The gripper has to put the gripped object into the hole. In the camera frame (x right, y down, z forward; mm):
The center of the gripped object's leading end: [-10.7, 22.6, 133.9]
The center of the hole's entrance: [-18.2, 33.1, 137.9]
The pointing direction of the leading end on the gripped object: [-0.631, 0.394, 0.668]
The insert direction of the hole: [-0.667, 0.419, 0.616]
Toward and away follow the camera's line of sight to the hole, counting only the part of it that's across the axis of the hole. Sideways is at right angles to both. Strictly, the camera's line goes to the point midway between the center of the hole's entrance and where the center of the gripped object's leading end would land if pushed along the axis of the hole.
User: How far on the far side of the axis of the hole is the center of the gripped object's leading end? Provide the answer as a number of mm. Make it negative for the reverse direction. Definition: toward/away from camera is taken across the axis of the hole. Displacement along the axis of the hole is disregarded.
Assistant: 3.3
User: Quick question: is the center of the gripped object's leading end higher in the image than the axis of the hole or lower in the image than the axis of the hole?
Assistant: higher
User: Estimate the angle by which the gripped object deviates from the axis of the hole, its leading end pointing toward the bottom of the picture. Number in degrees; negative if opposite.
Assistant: -1
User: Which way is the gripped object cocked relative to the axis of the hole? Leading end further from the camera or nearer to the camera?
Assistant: further
